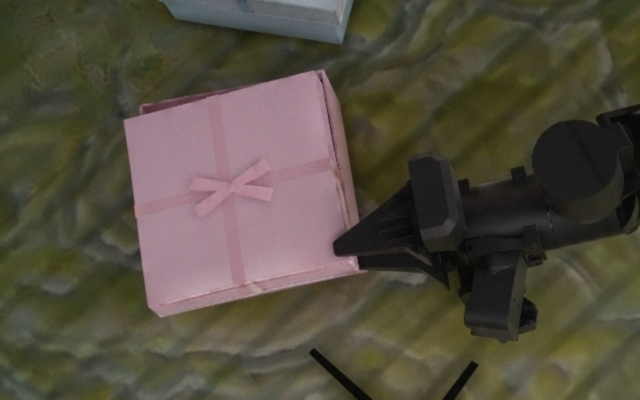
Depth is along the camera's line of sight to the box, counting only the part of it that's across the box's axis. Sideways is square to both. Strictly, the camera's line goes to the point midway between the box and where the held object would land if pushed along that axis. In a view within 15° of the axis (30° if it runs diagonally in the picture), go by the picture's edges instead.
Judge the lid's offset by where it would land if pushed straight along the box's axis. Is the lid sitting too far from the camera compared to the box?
No
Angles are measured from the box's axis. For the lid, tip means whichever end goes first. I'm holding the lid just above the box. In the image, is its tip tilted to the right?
Yes
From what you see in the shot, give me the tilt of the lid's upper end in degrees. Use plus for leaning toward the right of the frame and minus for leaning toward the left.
-3°
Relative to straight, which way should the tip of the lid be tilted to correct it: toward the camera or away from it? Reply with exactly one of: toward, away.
away
